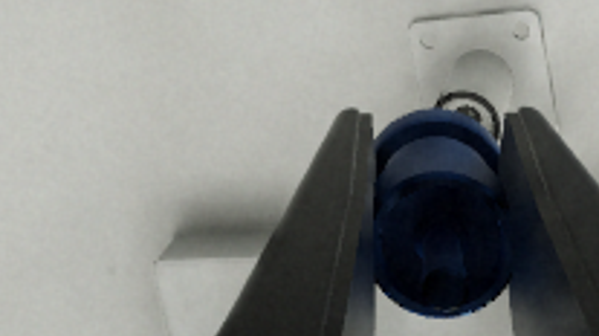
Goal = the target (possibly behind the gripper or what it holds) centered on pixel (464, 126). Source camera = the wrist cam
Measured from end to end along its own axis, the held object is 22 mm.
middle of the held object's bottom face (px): [435, 175]
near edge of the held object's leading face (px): [458, 110]
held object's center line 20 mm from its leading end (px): [444, 278]
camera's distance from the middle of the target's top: 12.5 cm
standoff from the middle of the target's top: 19.0 mm
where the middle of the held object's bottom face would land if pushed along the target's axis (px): [463, 103]
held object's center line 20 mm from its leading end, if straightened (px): [391, 285]
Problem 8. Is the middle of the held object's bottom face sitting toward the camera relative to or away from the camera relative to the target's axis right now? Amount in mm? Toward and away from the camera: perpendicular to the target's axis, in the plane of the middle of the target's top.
toward, 2.6 mm
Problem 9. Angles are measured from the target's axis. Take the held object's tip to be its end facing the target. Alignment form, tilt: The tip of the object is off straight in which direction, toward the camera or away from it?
The tip is off straight by 7° away from the camera.
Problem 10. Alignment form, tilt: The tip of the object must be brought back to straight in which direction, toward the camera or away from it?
The tip must be brought back 7° toward the camera.
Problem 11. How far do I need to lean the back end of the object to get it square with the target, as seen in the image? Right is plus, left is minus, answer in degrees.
-11°
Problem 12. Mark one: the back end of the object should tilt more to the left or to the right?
left
